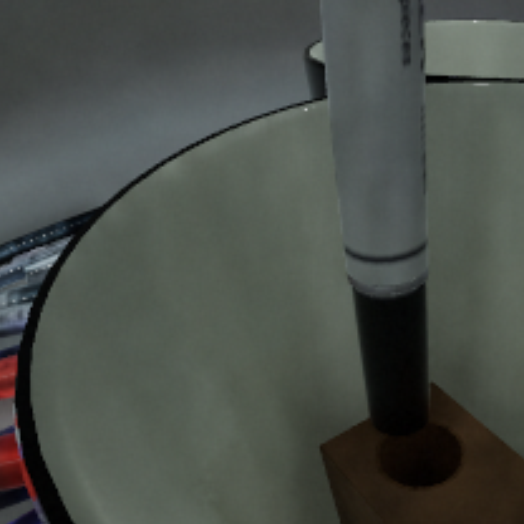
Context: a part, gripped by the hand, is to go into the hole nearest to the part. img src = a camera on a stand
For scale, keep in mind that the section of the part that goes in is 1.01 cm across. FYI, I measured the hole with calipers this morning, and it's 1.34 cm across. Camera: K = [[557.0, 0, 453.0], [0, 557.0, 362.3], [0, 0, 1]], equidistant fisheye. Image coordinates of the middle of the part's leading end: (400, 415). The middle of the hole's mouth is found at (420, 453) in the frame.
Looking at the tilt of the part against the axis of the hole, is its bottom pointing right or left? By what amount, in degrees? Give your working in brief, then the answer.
Bottom at (400, 415)
50 mm back along its center line: (377, 108)
If it were straight, that would be at (377, 107)
The difference has a component of 0.1 px left
At about 8.87 px/mm, that's 0.1 / 8.87 = 0.0 mm
Its top leans asin(0.0 / 50) = 0° that way
Answer: 0 deg
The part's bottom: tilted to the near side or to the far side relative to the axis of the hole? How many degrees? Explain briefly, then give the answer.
If it were straight, the part would be seen about 43° from end-on
It's seen about 43° from end-on
Its top leans 43 - 43 = 0°
Answer: 0 deg
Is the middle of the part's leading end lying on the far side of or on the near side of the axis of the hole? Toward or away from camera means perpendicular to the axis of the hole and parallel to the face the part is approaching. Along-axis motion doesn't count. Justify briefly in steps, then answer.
Bottom at (400, 415), hole at (420, 453)
Gap along the axis ≈ 2.7 mm
Pushed straight in, it lands at (401, 426)
Its miss has a component of 28.7 px to the far side
Scale that way ≈ 4.61 px/mm
Offset = 28.7 / 4.61 = 6.2 mm
Answer: Far side
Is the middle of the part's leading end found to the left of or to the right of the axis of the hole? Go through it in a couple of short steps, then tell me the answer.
Bottom at (400, 415), hole at (420, 453)
Gap along the axis ≈ 2.7 mm
Pushed straight in, it lands at (401, 426)
Its miss has a component of 16.9 px left
Scale that way ≈ 6.08 px/mm
Offset = 16.9 / 6.08 = 2.8 mm
Answer: Left
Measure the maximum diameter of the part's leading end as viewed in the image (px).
62
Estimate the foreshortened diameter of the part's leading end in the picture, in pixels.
45
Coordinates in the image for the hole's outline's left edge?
(378, 456)
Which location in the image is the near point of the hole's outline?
(423, 487)
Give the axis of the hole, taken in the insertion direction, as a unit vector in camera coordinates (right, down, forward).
[0.00, 0.75, 0.67]
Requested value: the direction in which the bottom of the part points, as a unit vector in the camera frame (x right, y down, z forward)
[0.00, 0.75, 0.67]
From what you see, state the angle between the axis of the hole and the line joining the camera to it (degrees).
39
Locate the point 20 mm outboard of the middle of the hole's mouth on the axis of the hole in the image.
(414, 360)
